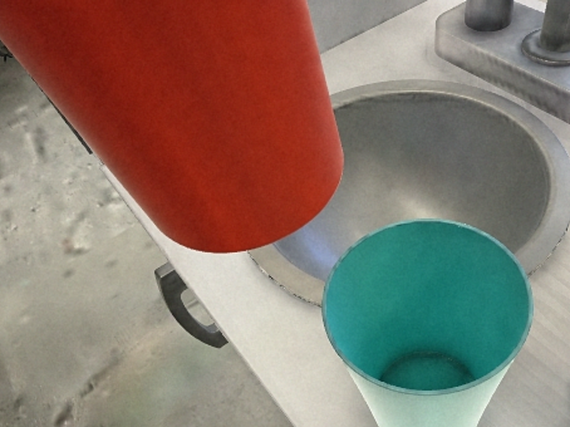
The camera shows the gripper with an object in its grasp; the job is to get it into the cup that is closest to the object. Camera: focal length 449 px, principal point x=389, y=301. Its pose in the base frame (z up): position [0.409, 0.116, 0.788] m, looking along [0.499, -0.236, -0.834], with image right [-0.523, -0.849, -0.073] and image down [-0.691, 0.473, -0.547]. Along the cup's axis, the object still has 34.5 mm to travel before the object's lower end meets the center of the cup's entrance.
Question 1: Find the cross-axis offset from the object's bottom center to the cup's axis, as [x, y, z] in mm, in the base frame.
[-18.3, -24.6, 0.0]

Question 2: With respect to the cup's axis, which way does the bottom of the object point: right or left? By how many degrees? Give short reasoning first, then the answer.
Bottom at x=249, y=180
20 mm back along its center line: x=195, y=71
If it were straight, that would be at x=201, y=68
The difference has a component of 6.0 px left
At about 7.35 px/mm, that's 6.0 / 7.35 = 0.8 mm
Its tail end leans asin(0.8 / 20) = 2° that way, so its bottom points right
Answer: right, 2°

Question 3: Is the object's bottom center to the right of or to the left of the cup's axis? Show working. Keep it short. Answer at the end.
Bottom at x=249, y=180, cup at x=425, y=295
Gap along the axis ≈ 34.5 mm
Pushed straight in, it lands at x=297, y=291
Its miss has a component of 124.0 px left
Scale that way ≈ 4.24 px/mm
Offset = 124.0 / 4.24 = 29.2 mm
Answer: left

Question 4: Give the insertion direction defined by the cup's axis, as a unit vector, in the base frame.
[0.00, 0.00, -1.00]

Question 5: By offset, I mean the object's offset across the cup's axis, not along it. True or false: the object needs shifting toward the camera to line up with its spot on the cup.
True

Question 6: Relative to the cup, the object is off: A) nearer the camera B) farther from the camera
B

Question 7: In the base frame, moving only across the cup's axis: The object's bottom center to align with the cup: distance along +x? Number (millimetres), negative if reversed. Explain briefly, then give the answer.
Move right ≈ 29.2 mm, along [-0.33, -0.94, 0.00]
Move to the far side ≈ -9.2 mm, along [0.94, -0.33, 0.00]
x: 29.2 × -0.33 + -9.2 × 0.94 = -18.3 mm
Answer: -18.3

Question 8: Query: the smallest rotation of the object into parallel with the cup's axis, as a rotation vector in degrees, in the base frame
[3, 0, 0]
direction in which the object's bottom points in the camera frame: [0.11, 0.52, 0.85]
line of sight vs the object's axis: 52°
